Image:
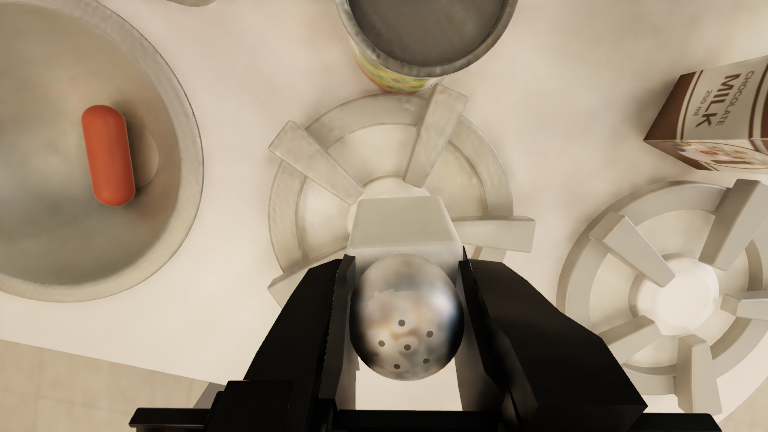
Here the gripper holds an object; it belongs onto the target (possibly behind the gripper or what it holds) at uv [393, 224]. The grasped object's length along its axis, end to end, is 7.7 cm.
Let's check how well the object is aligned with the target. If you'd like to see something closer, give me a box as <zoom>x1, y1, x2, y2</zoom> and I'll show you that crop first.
<zoom>250, 110, 540, 400</zoom>
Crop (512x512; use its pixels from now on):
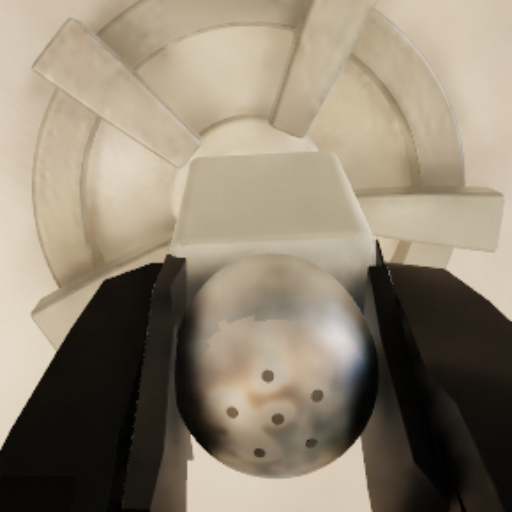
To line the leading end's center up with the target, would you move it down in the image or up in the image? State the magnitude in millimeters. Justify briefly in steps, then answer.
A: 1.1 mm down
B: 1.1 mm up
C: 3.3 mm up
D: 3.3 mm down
Leading end at (266, 224), target at (252, 201)
Gap along the axis ≈ 38.6 mm
Pushed straight on, it lands at (254, 191)
Its miss has a component of 10.9 px up in the image
Scale that way ≈ 3.34 px/mm
Offset = 10.9 / 3.34 = 3.3 mm
Answer: D
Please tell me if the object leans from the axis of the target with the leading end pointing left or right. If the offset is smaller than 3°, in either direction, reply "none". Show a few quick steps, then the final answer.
Leading end at (266, 224)
50 mm back along its center line: (274, 318)
If it were straight, that would be at (295, 310)
The difference has a component of 21.1 px left
At about 6.59 px/mm, that's 21.1 / 6.59 = 3.2 mm
Its rear end leans asin(3.2 / 50) = 4° that way, so its leading end points right
Answer: Right
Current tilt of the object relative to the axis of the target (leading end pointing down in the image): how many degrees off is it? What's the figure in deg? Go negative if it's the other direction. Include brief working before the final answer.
Leading end at (266, 224)
50 mm back along its center line: (274, 318)
If it were straight, that would be at (295, 310)
The difference has a component of 8.4 px down in the image
At about 6.22 px/mm, that's 8.4 / 6.22 = 1.4 mm
Its rear end leans asin(1.4 / 50) = 2° that way, so its leading end points up in the image
Answer: -2
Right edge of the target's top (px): (313, 201)
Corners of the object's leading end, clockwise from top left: (188, 157), (337, 149), (340, 289), (198, 295)
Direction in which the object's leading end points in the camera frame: [0.02, -0.22, 0.97]
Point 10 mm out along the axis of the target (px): (255, 209)
